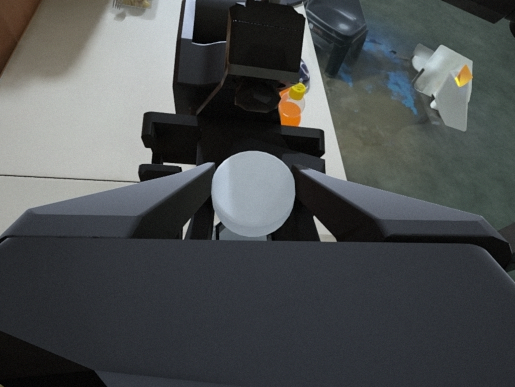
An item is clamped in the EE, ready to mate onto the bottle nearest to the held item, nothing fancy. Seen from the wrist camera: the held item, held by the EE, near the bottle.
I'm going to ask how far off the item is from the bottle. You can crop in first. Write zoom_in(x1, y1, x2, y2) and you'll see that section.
zoom_in(130, 140, 330, 340)
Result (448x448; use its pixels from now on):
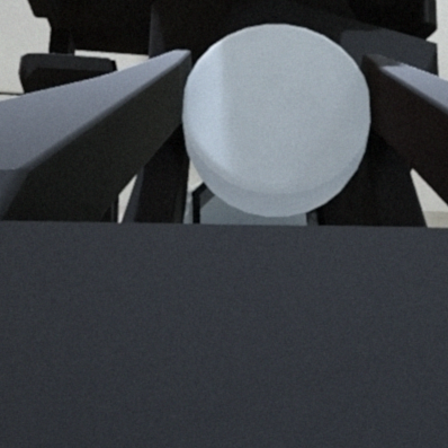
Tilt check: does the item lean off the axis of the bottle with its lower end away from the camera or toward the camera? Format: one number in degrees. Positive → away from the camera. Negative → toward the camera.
8
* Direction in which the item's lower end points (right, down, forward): [-0.04, 0.43, 0.90]
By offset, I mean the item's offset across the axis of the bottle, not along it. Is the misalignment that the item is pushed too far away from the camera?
Yes
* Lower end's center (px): [275, 133]
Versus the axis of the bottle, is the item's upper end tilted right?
No
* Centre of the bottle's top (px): [259, 216]
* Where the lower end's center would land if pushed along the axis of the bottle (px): [265, 160]
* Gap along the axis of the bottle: 10.1 mm
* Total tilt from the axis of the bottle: 11°
